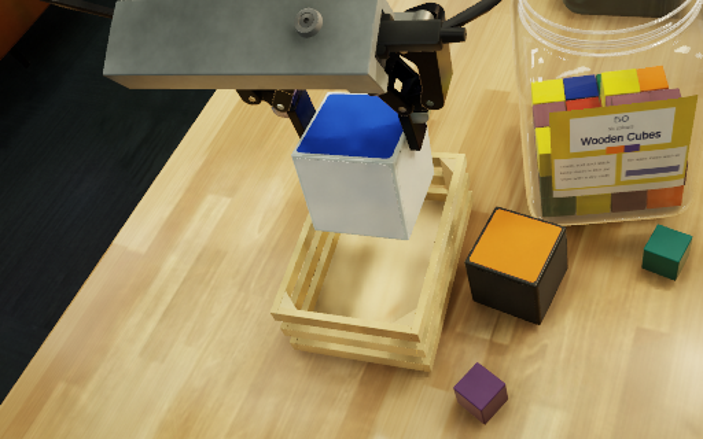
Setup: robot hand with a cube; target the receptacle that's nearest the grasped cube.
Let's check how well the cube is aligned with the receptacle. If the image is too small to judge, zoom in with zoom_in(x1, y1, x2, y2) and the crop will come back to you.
zoom_in(170, 80, 510, 420)
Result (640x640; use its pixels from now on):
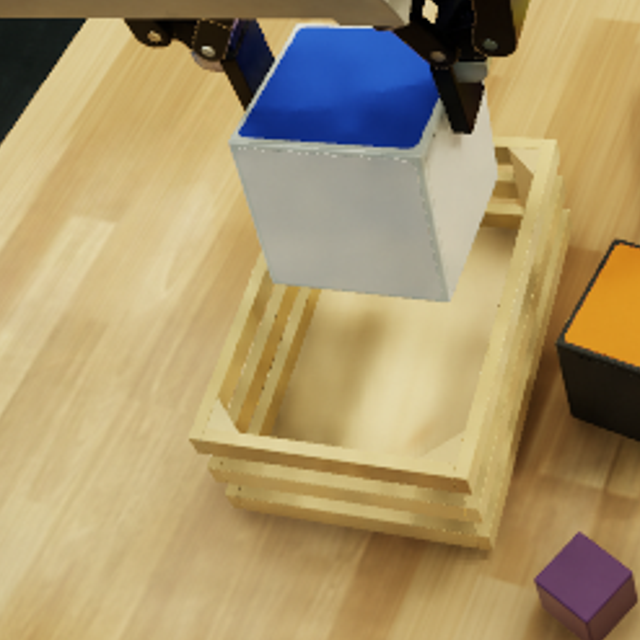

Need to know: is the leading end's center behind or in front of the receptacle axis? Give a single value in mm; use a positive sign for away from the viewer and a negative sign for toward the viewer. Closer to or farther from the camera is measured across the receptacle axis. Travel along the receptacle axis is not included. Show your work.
Leading end at (387, 230), receptacle at (379, 282)
Gap along the axis ≈ 19.5 mm
Pushed straight in, it lands at (398, 260)
Its miss has a component of 14.9 px away from the viewer
Scale that way ≈ 1.97 px/mm
Offset = 14.9 / 1.97 = 7.6 mm
Answer: 7.6

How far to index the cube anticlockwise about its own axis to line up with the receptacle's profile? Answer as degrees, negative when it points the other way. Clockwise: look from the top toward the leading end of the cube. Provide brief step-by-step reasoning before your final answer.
Across its leading end, its midline runs from (303, 222) to (475, 238)
Matched to the receptacle, that would run from (303, 222) to (476, 237)
So it's rolled about 0°
Answer: 0

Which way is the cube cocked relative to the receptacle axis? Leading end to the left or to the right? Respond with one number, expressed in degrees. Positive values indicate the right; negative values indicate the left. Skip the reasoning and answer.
-5

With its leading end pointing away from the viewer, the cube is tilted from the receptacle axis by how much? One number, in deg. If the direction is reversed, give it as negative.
-8

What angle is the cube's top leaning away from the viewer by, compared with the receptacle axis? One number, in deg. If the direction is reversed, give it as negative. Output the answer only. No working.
8

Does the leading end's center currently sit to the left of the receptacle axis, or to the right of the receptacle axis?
right

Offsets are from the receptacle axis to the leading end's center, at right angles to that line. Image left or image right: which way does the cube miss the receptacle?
Image right

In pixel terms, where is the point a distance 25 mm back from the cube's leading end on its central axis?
(376, 181)

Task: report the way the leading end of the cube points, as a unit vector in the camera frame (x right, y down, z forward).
[0.19, 0.71, 0.68]

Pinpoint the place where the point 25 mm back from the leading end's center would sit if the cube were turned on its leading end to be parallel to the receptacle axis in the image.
(373, 189)
